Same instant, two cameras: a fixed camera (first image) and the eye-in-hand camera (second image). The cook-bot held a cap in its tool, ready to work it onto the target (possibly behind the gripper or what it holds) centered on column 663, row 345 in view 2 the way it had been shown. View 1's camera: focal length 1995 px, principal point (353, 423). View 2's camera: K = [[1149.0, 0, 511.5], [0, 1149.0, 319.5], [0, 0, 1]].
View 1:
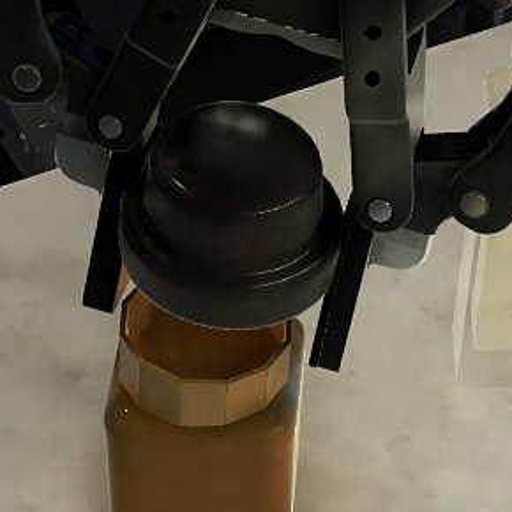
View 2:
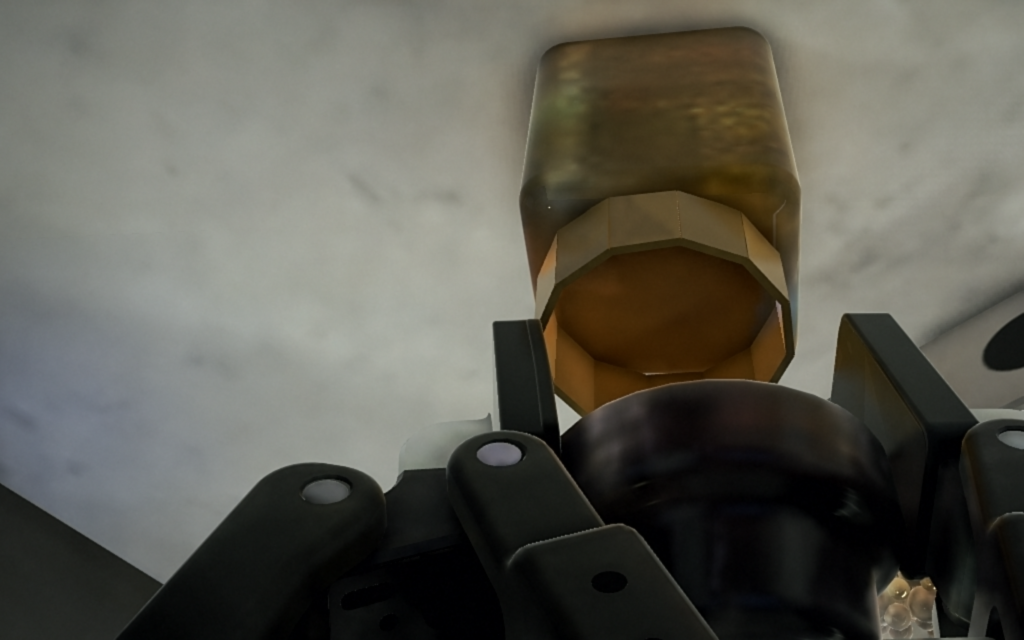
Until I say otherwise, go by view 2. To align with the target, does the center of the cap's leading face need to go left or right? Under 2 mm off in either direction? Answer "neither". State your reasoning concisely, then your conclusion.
Leading end at (707, 476), target at (663, 345)
Gap along the axis ≈ 24.1 mm
Pushed straight on, it lands at (696, 360)
Its miss has a component of 31.3 px right
Scale that way ≈ 6.73 px/mm
Offset = 31.3 / 6.73 = 4.7 mm
Final answer: Left
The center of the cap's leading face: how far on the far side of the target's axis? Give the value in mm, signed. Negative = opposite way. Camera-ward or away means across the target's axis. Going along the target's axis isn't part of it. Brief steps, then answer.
View 2: leading end at (707, 476), target at (663, 345)
View 1: leading end at (229, 254), target at (206, 321)
Let g be the gap along the axis, d the offset away from view 2's camera, and s the offset to the right in view 2
s ≈ 4.7 mm
In view 2 it looks 17.9 mm out along the axis: 0.64 g + 0.77 d - 0.02 s = 17.9
In view 1 it looks 14.3 mm out along the axis: 0.71 g - 0.71 d - 0.05 s = 14.3
Solving: g = 23.9 mm, d = 3.5 mm
Final answer: +3.5
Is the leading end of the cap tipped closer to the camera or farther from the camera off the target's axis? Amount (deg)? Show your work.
Leading end at (707, 476)
20 mm back along its center line: (722, 608)
If it were straight, that would be at (719, 596)
The difference has a component of 13.5 px farther from the camera
At about 5.22 px/mm, that's 13.5 / 5.22 = 2.6 mm
Its rear end leans asin(2.6 / 20) = 7° that way, so its leading end points closer to the camera
Final answer: 7° closer
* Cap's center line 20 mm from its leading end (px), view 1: (233, 192)
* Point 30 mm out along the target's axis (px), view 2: (673, 493)
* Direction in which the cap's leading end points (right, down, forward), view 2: [0.03, -0.71, 0.70]
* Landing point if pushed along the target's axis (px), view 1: (225, 334)
